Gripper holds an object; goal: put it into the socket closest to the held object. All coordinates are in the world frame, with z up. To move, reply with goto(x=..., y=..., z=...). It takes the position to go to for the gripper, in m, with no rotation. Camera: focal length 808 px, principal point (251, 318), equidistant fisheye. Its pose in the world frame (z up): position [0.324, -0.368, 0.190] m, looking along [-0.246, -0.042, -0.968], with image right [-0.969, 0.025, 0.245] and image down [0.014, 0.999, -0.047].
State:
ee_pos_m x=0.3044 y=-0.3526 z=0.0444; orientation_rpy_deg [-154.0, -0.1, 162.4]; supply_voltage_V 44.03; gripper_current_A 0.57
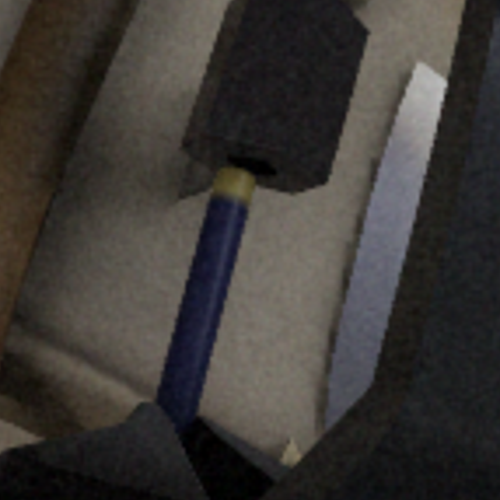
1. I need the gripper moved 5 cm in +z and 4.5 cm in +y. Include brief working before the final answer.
Now at x=0.3044 y=-0.3526 z=0.0444
Move by x=0.0000 y=0.0450 z=0.0500
x: 0.3044 + 0.0000 = 0.3044
y: -0.3526 + 0.0450 = -0.3076
z: 0.0444 + 0.0500 = 0.0944
Answer: goto(x=0.3044, y=-0.3076, z=0.0944)

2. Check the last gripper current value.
0.57 A
